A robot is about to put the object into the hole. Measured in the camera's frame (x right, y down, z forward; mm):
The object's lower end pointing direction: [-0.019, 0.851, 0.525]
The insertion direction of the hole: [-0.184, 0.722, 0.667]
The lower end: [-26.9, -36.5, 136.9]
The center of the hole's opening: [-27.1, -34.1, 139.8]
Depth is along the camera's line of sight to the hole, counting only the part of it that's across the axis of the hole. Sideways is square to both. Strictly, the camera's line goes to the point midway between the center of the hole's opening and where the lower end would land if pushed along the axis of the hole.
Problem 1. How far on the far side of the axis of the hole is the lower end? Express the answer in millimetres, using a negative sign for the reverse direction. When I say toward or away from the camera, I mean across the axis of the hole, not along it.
-0.5
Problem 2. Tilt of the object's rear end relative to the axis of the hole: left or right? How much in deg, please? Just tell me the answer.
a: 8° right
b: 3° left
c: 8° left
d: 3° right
c
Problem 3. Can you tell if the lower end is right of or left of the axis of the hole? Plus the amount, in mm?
0.5 mm left
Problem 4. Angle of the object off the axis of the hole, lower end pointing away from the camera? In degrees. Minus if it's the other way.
-12
